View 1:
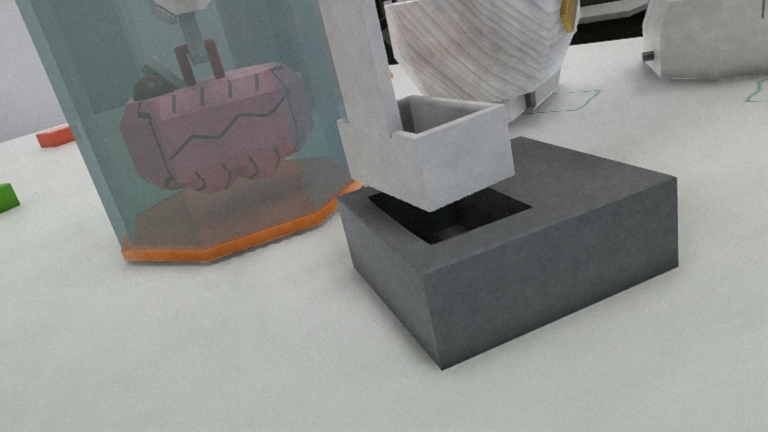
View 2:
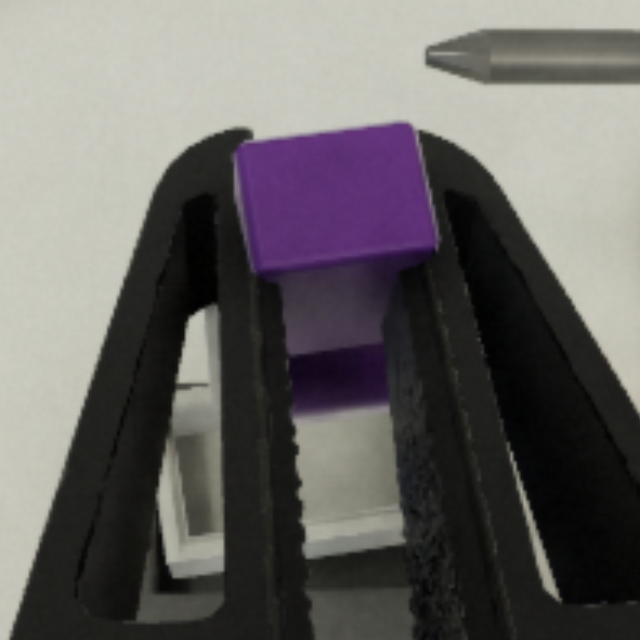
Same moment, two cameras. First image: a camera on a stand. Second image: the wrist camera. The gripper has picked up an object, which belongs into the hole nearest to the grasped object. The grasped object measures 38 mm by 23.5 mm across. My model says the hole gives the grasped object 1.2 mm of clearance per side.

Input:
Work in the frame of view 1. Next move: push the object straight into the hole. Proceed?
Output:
Not yet. Turn the object 7° clockwise, as seen from its back end. Shift the object 2 mm to the right. Then slide it straight in.

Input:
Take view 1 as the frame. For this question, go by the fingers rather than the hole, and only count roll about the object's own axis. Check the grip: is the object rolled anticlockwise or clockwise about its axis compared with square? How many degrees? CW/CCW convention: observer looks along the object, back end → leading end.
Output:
7° anticlockwise
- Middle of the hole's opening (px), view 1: (440, 201)
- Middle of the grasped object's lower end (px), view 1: (426, 177)
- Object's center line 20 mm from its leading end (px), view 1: (409, 95)
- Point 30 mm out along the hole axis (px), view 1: (417, 80)
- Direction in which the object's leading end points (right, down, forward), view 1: [0.22, 0.90, 0.38]
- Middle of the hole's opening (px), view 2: (287, 504)
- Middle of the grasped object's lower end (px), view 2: (292, 481)
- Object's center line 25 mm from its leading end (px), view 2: (298, 442)
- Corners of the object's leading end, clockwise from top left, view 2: (150, 423), (408, 385), (436, 538), (172, 579)
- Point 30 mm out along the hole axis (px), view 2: (295, 465)
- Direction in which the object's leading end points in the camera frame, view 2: [-0.02, 0.34, 0.94]
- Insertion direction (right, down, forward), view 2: [-0.03, 0.32, 0.95]
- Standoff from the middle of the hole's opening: 7 mm
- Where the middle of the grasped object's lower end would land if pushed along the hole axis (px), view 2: (290, 489)
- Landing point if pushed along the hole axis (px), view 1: (431, 204)
